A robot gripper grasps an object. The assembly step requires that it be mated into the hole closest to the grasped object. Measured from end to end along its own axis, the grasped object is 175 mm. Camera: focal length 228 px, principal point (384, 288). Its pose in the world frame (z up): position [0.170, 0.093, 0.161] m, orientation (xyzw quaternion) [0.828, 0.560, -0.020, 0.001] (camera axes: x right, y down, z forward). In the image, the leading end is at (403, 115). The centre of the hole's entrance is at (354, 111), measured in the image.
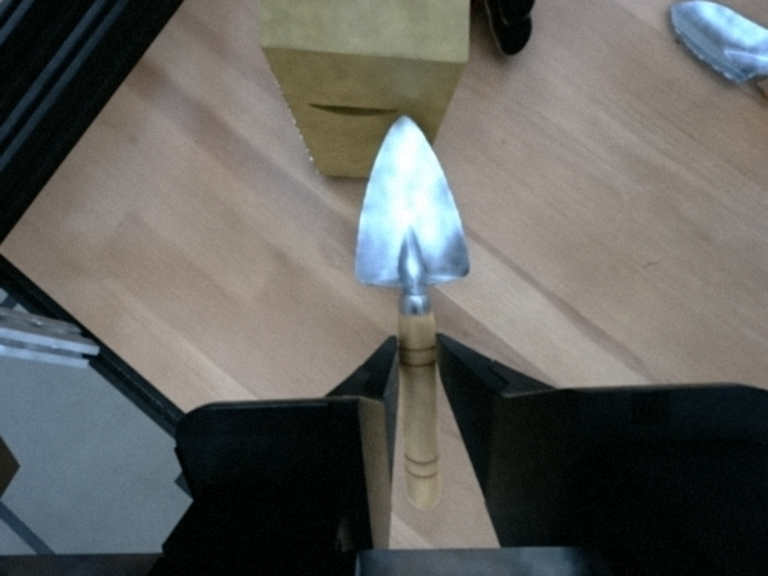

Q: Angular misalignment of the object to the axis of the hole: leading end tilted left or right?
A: Left
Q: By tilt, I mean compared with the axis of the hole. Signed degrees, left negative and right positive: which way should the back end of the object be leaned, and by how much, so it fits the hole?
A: -5°
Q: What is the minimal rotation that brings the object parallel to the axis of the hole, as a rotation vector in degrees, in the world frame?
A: [-2, -5, -5]
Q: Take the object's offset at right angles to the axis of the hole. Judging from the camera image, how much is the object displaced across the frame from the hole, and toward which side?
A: 22 mm toward the right
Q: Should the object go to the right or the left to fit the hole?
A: It should go to the left.
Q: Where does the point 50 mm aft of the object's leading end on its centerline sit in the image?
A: (409, 232)
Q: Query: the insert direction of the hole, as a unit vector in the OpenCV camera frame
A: [0.03, -1.00, 0.02]
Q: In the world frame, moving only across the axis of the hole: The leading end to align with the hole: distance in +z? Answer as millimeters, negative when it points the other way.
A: -2
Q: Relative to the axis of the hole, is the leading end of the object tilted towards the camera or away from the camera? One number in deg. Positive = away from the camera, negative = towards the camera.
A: -5
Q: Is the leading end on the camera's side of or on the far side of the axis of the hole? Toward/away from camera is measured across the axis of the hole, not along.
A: Camera's side
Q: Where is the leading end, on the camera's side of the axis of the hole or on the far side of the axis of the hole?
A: Camera's side
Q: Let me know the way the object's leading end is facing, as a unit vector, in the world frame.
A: [-0.94, 0.32, 0.10]
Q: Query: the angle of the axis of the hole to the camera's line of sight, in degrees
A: 52°
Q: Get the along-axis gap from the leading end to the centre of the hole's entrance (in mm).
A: 3 mm
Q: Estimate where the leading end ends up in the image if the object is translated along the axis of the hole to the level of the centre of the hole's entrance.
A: (403, 108)
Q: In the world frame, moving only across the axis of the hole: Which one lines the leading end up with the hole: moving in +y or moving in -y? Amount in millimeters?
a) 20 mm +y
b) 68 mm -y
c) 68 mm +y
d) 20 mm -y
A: d
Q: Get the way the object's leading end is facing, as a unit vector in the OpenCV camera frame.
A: [-0.06, -1.00, -0.07]
